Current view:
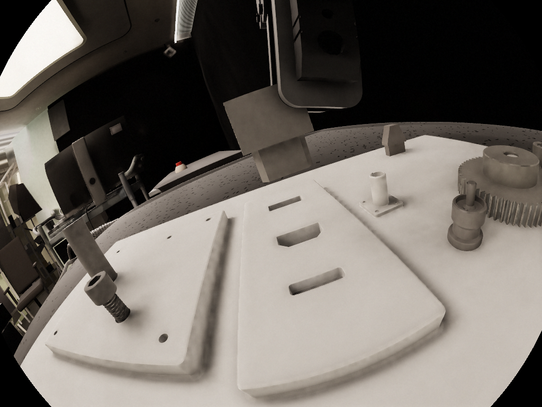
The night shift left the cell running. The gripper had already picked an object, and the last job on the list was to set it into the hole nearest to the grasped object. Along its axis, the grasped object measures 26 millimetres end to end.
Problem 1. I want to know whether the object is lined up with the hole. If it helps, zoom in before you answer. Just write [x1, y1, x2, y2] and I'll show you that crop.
[130, 80, 370, 320]
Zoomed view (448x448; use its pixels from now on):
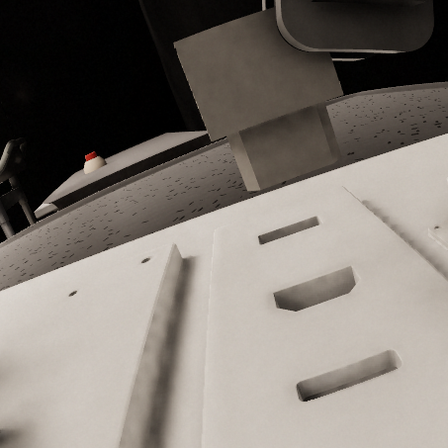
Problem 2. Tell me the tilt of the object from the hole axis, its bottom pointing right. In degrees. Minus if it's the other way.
1
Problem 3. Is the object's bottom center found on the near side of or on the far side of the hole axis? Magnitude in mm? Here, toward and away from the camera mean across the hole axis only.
near side, 7 mm
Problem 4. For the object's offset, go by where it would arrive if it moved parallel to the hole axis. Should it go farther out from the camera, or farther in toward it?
Farther out from the camera, 7 mm.
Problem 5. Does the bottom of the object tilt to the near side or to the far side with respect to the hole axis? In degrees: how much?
0°
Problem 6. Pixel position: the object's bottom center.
(293, 171)
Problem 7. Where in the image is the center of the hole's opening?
(317, 289)
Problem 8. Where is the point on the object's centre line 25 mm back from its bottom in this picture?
(241, 29)
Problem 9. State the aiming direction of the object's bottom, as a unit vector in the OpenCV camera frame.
[0.34, 0.87, 0.36]
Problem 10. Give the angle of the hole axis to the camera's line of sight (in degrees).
58°
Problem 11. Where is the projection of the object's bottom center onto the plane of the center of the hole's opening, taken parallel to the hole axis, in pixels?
(333, 304)
